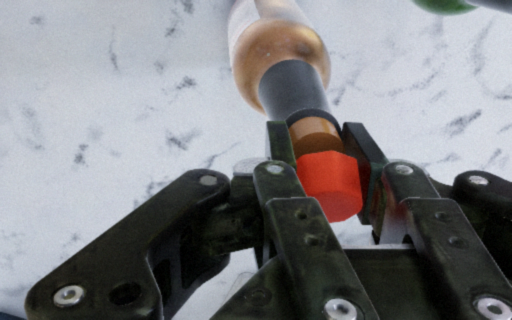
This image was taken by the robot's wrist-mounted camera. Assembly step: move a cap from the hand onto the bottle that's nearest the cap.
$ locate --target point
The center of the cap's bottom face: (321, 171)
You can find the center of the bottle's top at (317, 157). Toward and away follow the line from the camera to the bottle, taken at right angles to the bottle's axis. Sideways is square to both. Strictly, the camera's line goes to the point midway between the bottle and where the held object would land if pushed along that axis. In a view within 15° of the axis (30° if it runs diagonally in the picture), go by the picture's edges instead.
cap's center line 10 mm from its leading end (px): (325, 197)
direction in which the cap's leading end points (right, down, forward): [-0.03, -0.83, 0.55]
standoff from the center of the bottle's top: 8.2 mm
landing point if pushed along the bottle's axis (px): (317, 158)
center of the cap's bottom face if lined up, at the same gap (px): (322, 170)
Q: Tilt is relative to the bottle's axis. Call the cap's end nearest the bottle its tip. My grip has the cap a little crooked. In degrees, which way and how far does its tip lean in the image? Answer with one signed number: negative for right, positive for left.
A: -11°
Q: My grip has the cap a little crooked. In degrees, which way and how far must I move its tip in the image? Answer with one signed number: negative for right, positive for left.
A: 11°
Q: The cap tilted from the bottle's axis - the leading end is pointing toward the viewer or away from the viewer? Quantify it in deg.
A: toward, 23°
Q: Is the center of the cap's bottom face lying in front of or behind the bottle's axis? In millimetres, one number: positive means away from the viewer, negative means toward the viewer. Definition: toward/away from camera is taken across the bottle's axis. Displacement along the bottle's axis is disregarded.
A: 0.4
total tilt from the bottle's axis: 26°
